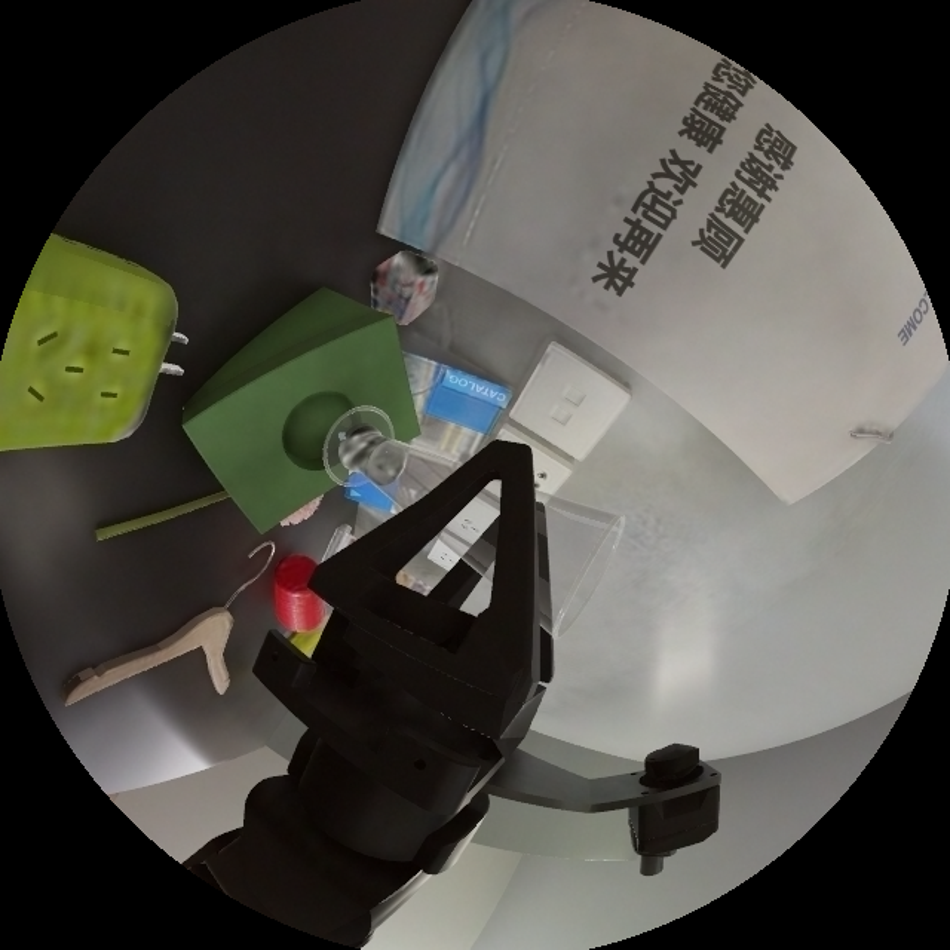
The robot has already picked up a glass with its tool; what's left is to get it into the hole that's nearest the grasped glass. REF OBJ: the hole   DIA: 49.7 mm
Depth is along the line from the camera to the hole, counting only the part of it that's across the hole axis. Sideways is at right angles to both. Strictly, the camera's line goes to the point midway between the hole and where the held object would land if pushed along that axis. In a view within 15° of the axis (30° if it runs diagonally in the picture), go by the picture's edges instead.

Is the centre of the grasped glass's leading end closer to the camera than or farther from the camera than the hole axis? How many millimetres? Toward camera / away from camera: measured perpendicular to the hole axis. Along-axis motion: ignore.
12.5 mm farther

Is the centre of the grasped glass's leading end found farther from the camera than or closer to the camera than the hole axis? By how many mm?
12.5 mm farther

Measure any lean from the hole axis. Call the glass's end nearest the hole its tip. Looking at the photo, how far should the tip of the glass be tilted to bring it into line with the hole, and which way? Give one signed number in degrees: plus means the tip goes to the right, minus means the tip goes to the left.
9°

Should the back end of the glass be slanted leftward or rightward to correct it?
It should be slanted leftward.

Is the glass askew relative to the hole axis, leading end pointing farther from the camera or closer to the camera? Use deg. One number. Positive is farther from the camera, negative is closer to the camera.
2

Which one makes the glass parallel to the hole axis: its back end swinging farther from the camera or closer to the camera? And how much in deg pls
2 deg farther

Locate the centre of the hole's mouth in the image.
(323, 432)

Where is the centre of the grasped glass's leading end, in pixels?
(360, 447)

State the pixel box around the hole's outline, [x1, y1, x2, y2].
[282, 391, 361, 470]

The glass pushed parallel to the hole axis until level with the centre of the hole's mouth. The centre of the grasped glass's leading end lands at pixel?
(347, 434)
